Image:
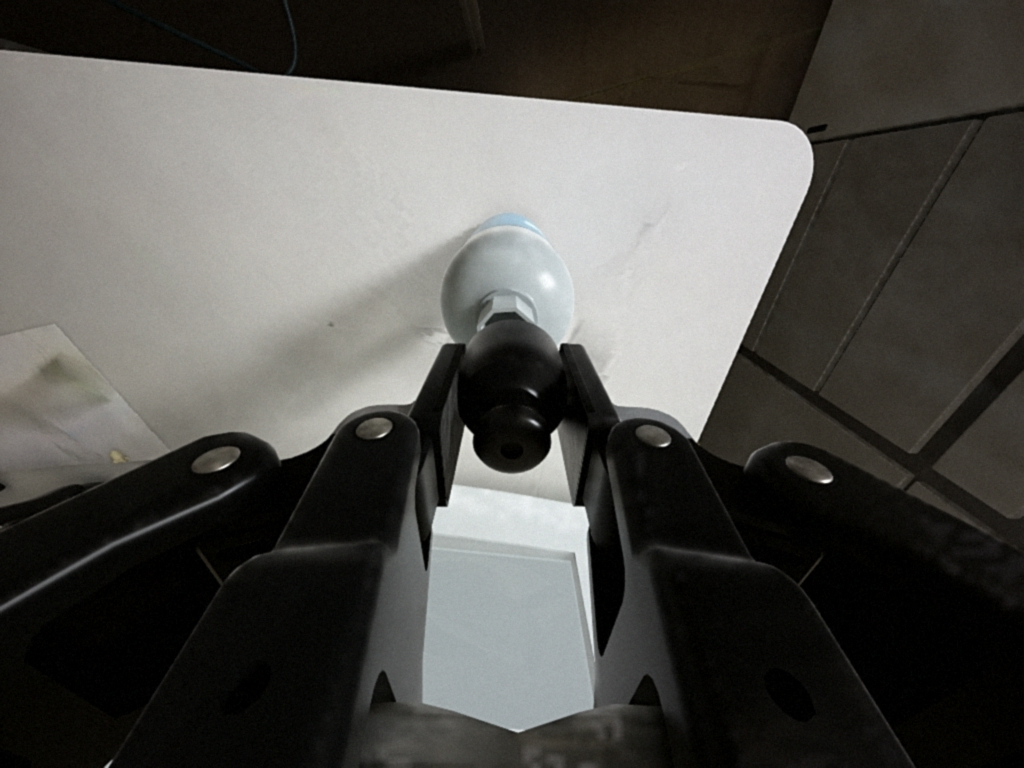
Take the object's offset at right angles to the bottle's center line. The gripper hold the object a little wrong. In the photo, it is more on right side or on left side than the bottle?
Right side
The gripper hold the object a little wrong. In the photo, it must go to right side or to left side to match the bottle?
Left side
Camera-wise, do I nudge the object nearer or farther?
farther
